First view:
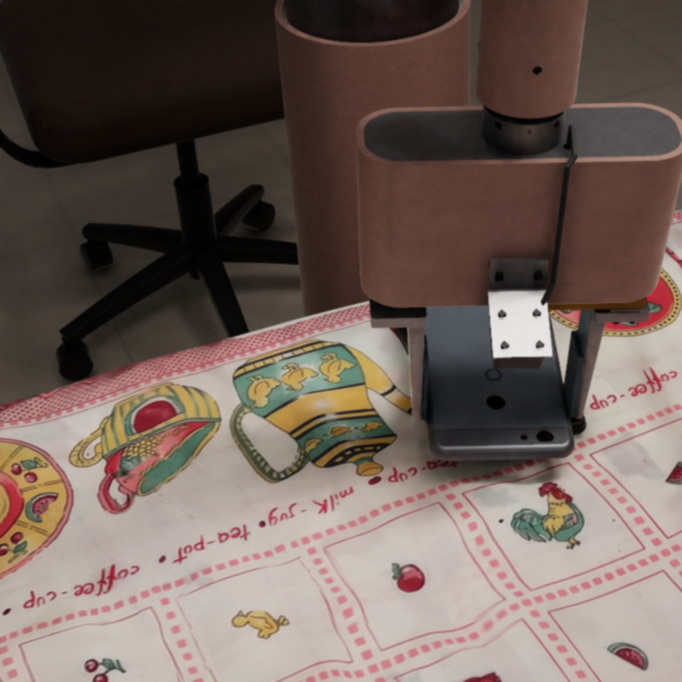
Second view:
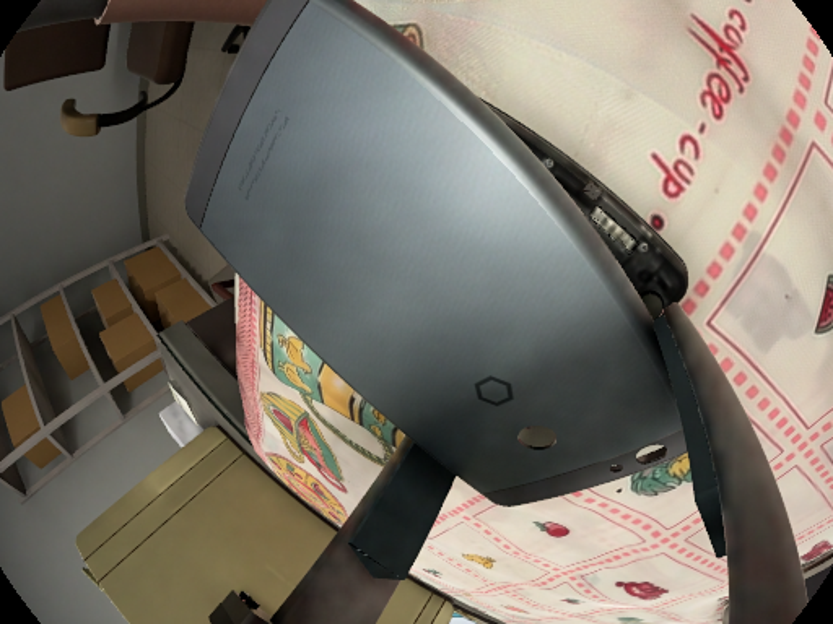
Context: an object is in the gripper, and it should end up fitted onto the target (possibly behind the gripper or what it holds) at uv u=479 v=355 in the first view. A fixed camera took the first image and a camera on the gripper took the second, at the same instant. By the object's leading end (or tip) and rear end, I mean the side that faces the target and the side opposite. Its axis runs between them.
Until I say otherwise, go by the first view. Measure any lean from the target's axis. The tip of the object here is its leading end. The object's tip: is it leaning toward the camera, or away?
away
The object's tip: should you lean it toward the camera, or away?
toward
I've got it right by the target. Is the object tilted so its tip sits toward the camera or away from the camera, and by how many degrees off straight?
Tip away from the camera, 8°
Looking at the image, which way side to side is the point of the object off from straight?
Left
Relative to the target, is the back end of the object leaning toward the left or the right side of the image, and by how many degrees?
Toward the right side, 4 degrees
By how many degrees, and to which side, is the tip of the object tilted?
4° to the left
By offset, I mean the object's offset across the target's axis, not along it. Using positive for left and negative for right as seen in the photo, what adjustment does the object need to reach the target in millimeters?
+5 mm
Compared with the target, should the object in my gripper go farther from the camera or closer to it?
It should go farther from the camera.
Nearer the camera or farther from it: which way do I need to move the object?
Farther from it.
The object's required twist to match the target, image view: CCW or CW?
CCW
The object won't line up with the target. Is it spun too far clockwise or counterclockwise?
It's spun 14° too far clockwise.
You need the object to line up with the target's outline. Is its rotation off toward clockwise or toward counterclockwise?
It's off toward clockwise.
